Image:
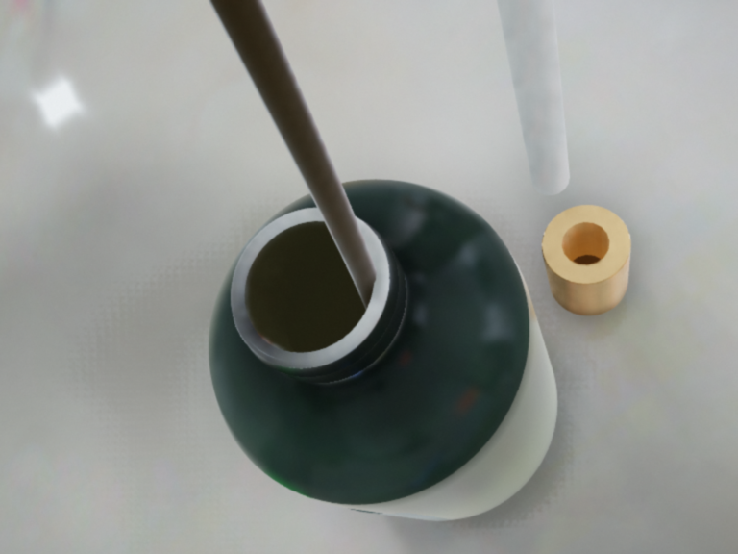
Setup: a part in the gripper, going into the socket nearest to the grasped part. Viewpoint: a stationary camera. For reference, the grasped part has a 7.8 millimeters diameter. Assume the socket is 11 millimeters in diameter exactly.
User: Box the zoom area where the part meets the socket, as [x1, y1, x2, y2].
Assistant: [460, 70, 680, 290]
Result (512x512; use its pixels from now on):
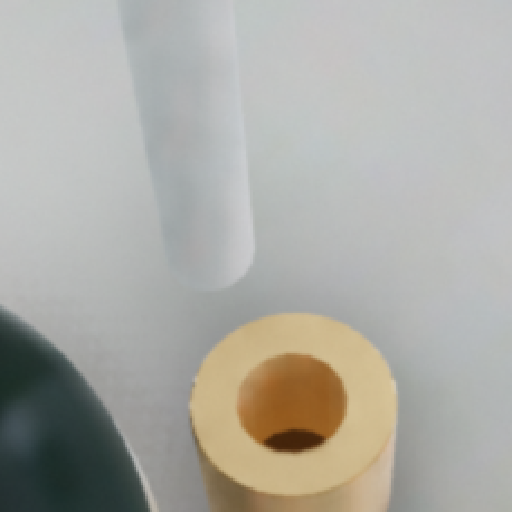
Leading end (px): (210, 255)
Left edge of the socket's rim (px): (236, 409)
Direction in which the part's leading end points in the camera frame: [0.29, 0.34, 0.90]
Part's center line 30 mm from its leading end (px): (185, 79)
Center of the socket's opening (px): (291, 402)
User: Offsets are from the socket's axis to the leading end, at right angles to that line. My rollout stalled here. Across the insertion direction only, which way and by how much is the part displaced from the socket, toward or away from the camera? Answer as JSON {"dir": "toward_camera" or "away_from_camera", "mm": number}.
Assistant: {"dir": "away_from_camera", "mm": 6}
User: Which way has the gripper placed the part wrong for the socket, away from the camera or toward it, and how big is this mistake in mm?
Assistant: Away from the camera, 6 mm.
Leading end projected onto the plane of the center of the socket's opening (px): (226, 360)
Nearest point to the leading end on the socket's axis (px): (284, 302)
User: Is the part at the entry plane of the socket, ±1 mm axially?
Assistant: No
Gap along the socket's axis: 25 mm
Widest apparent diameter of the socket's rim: 111 px
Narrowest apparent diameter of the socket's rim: 98 px
